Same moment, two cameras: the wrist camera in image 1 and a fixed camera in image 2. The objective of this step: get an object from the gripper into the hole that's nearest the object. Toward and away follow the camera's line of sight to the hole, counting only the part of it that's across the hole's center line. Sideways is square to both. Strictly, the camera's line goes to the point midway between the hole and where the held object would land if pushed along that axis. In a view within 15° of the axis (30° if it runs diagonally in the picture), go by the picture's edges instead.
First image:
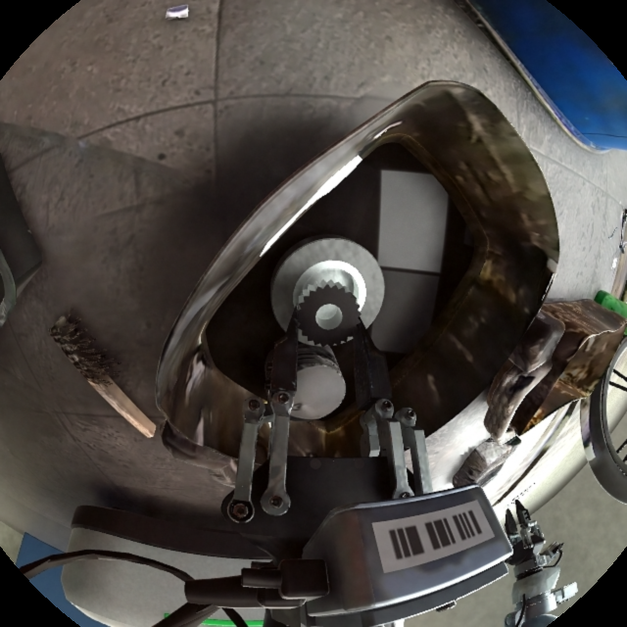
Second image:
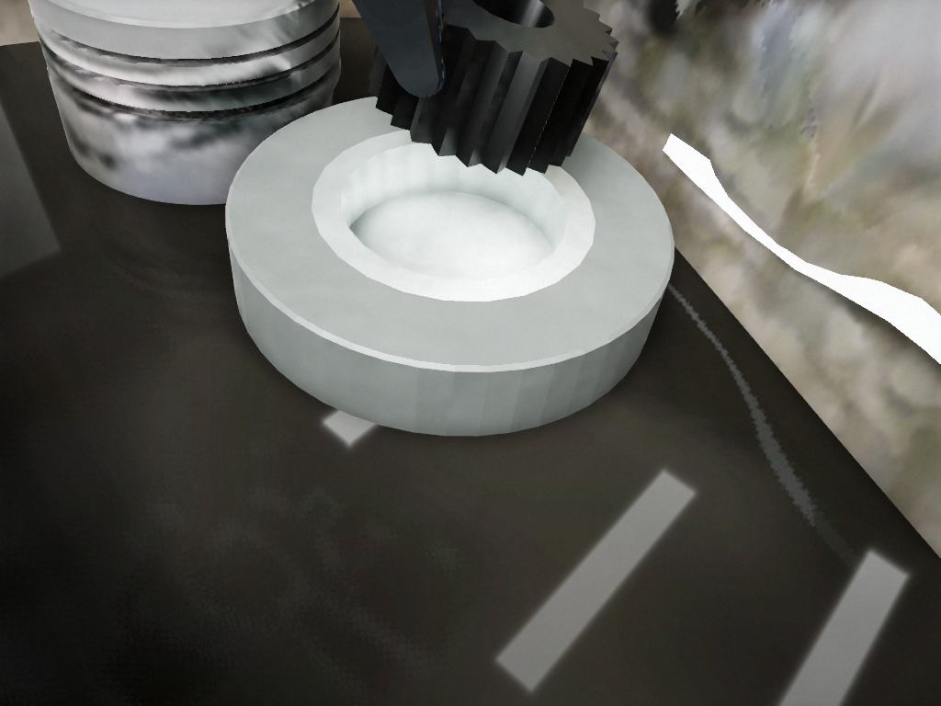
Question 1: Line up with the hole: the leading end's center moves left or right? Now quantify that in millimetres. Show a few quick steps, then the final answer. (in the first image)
Leading end at [325, 308], hole at [330, 296]
Gap along the axis ≈ 15.9 mm
Pushed straight in, it lands at [320, 299]
Its miss has a component of 9.6 px left
Scale that way ≈ 1.39 px/mm
Offset = 9.6 / 1.39 = 6.9 mm
Final answer: 6.9 mm right

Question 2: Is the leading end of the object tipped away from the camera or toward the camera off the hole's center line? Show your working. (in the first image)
Leading end at [325, 308]
20 mm back along its center line: [329, 316]
If it were straight, that would be at [332, 322]
The difference has a component of 6.0 px toward the camera
At about 1.45 px/mm, that's 6.0 / 1.45 = 4.1 mm
Its back end leans asin(4.1 / 20) = 12° that way, so its leading end points away from the camera
Final answer: away

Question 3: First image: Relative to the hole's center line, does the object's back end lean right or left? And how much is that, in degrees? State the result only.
1 deg left
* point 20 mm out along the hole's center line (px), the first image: [337, 308]
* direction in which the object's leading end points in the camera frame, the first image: [-0.06, -0.27, 0.96]
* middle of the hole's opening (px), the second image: [455, 204]
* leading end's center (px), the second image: [472, 111]
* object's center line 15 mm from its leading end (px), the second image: [499, 34]
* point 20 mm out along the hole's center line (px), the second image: [466, 110]
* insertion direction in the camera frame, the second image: [-0.11, 0.68, 0.72]
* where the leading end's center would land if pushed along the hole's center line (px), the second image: [463, 183]

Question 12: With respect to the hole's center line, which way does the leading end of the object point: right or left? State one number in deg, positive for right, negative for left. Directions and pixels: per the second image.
-12
